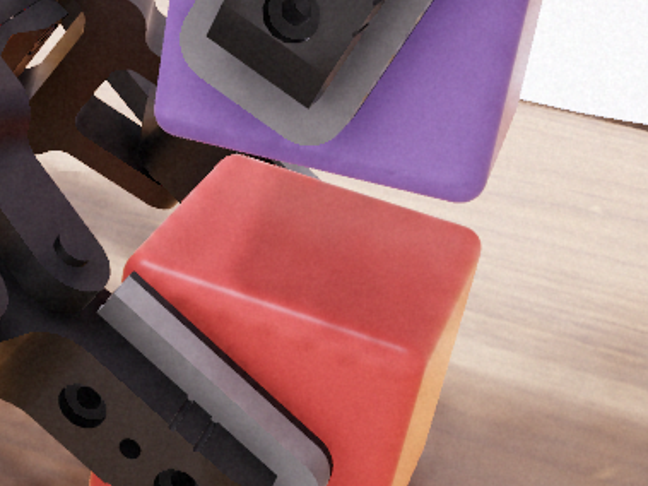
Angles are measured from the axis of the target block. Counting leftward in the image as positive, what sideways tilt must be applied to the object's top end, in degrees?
-2°
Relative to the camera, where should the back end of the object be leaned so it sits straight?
Toward the camera
